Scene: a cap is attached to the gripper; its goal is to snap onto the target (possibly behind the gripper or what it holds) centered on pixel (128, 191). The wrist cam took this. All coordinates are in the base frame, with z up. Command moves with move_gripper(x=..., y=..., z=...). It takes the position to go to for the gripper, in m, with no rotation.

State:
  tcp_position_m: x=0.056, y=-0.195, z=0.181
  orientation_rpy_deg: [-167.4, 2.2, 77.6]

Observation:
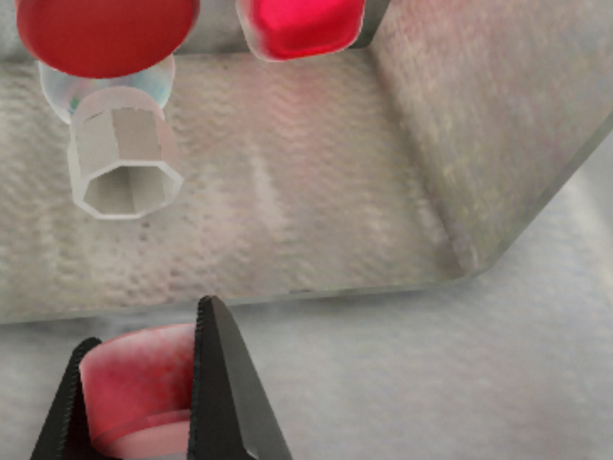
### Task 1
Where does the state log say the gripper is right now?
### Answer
x=0.056, y=-0.195, z=0.181
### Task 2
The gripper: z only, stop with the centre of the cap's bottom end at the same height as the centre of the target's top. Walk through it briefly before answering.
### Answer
Now at x=0.056, y=-0.195, z=0.181
Move by x=0.000, y=0.000, z=-0.024
x: 0.056 + 0.000 = 0.056
y: -0.195 + 0.000 = -0.195
z: 0.181 - 0.024 = 0.157
Answer: move_gripper(x=0.056, y=-0.195, z=0.157)
